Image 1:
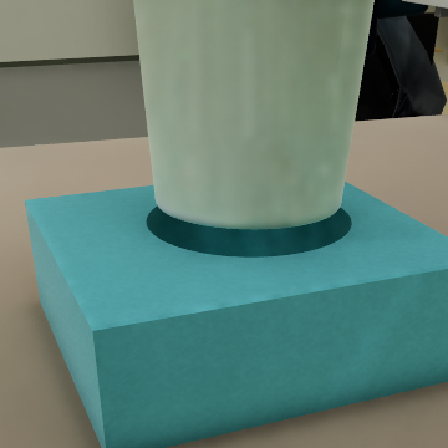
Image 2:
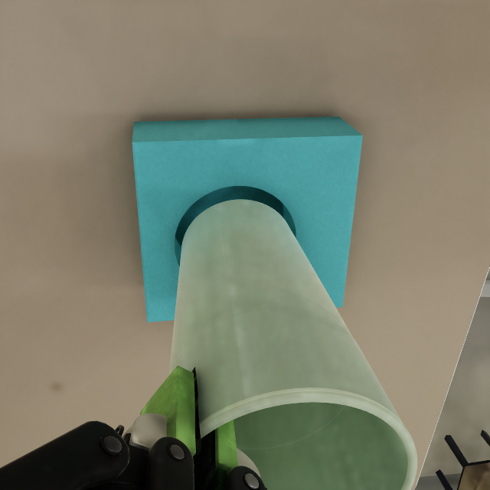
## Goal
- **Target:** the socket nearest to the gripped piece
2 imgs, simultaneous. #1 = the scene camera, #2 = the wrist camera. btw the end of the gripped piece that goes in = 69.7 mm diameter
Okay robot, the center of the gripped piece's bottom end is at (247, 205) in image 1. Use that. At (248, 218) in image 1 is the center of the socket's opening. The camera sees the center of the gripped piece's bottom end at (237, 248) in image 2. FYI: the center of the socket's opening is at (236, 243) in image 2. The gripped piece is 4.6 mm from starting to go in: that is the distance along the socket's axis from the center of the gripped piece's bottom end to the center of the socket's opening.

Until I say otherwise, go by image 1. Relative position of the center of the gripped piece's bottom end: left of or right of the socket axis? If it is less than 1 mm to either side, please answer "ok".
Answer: ok
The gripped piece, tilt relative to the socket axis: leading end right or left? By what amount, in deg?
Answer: 0°
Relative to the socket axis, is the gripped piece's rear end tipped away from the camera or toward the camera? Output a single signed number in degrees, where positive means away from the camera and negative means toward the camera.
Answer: +4
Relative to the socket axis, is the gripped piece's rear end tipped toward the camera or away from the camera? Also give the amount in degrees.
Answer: Away, 4°
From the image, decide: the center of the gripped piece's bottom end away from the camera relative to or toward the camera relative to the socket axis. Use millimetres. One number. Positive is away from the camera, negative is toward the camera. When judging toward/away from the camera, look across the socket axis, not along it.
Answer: +1
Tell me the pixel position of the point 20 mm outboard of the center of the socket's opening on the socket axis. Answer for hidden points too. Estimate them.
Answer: (249, 161)
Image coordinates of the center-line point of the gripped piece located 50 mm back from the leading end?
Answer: (251, 47)
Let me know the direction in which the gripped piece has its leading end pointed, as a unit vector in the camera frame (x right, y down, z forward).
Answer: [-0.01, 0.87, 0.49]
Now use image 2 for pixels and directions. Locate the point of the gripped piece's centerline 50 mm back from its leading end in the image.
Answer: (248, 298)
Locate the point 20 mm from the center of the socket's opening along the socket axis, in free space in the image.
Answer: (241, 259)
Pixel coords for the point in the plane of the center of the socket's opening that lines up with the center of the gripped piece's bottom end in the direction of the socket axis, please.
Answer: (236, 244)
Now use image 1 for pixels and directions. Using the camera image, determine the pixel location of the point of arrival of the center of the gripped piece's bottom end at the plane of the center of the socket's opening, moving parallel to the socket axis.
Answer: (247, 217)
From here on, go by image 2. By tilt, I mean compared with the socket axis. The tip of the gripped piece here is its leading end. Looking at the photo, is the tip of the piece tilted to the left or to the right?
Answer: To the right.
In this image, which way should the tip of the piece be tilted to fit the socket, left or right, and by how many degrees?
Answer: Left, 3 degrees
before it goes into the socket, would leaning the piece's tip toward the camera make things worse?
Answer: yes
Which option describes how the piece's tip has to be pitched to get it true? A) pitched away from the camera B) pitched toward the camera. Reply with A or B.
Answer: A
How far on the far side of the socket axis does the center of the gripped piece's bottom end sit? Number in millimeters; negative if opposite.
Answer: +1
